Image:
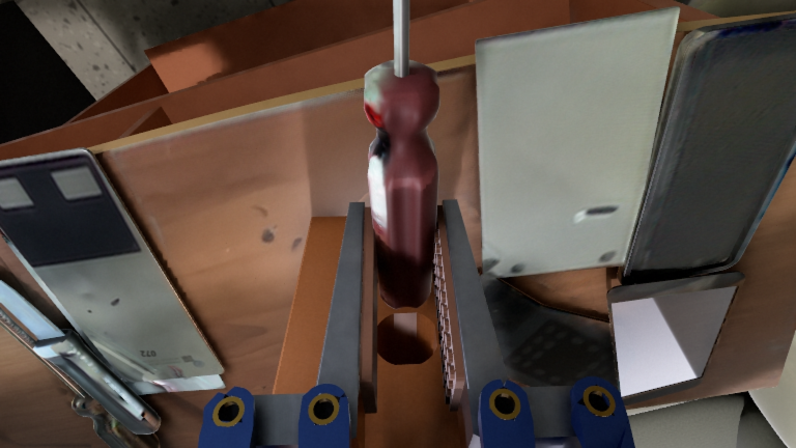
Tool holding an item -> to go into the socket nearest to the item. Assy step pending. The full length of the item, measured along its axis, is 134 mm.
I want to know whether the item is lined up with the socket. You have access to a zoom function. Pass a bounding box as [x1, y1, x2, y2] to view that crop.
[220, 70, 580, 430]
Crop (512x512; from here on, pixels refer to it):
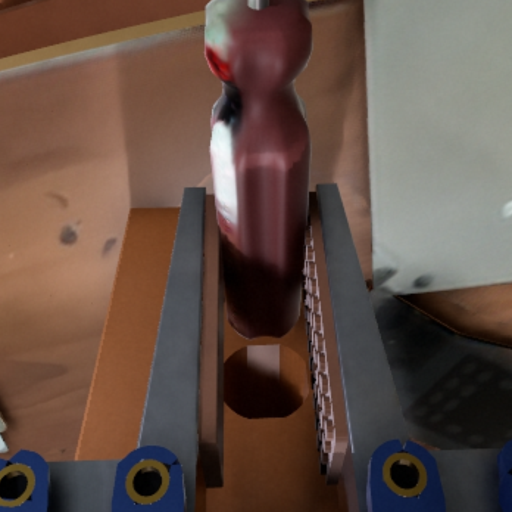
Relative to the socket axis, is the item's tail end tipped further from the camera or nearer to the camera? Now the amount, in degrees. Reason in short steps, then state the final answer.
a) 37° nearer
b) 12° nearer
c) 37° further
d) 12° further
If it were straight, the item would be seen about 45° from end-on
It's seen about 33° from end-on
Its tail end leans 45 - 33 = 12° nearer to the camera, so its leading end points further from the camera
Answer: b
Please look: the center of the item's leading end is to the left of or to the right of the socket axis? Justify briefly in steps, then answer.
Leading end at [263, 310], socket at [265, 379]
Gap along the axis ≈ 11.4 mm
Pushed straight in, it lands at [263, 341]
Its miss has a component of 2.5 px to the left
Scale that way ≈ 3.98 px/mm
Offset = 2.5 / 3.98 = 0.6 mm
Answer: left
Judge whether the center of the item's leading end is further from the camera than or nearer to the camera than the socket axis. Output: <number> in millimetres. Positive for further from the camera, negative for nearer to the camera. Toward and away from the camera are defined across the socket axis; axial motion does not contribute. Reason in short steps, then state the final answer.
Leading end at [263, 310], socket at [265, 379]
Gap along the axis ≈ 11.4 mm
Pushed straight in, it lands at [263, 341]
Its miss has a component of 37.9 px further from the camera
Scale that way ≈ 3.11 px/mm
Offset = 37.9 / 3.11 = 12.2 mm
Answer: 12.2
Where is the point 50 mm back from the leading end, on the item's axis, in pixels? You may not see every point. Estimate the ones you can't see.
[262, 163]
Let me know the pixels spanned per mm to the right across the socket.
4.1
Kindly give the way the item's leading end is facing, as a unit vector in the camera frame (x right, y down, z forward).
[0.02, 0.66, 0.75]
